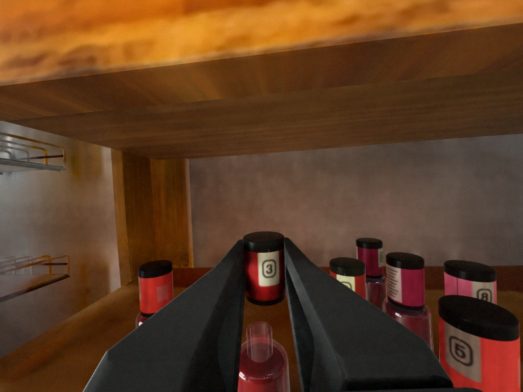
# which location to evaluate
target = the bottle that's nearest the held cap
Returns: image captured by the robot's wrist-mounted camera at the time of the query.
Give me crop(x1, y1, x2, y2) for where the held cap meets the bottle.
crop(180, 180, 340, 340)
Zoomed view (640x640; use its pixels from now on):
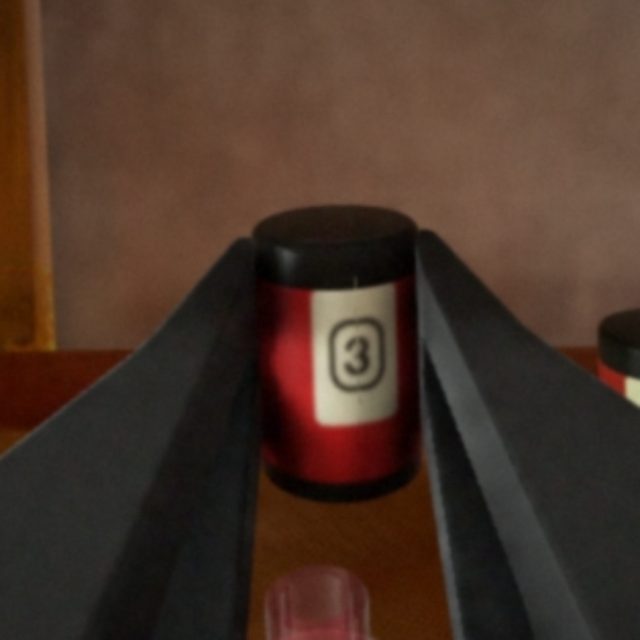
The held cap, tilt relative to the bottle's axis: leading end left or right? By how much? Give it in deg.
0.4 degrees left
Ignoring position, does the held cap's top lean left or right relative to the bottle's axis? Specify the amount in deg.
0.4 degrees right
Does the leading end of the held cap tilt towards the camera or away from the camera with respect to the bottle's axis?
away
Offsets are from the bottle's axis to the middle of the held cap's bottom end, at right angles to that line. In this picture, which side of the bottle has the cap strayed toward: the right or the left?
It has strayed toward the right.
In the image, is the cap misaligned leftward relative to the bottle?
No
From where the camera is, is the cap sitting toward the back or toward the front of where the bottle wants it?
back
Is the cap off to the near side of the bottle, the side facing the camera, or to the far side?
far
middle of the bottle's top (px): [316, 596]
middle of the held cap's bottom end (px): [342, 456]
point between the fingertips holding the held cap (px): [336, 270]
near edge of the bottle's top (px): [317, 632]
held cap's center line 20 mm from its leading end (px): [337, 310]
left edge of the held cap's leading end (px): [262, 459]
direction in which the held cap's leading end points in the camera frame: [0.03, 1.00, 0.06]
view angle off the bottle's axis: 56.8 degrees
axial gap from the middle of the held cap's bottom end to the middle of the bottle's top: 14.4 mm
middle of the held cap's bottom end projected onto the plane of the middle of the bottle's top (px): [347, 562]
